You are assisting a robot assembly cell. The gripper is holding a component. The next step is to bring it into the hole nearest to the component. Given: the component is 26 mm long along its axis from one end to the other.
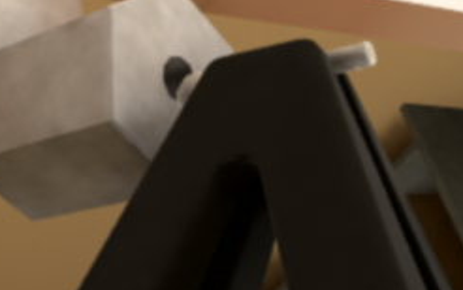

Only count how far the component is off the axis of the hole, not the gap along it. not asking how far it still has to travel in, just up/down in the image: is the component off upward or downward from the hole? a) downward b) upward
a
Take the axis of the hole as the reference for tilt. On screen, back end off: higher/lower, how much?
Lower, 2°
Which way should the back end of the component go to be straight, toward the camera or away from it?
Toward the camera, by 4°.
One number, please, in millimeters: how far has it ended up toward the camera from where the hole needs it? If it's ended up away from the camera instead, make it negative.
+4.2 mm
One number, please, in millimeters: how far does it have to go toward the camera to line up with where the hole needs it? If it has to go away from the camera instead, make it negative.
-4.2 mm
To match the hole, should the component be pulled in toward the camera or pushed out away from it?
Pushed out
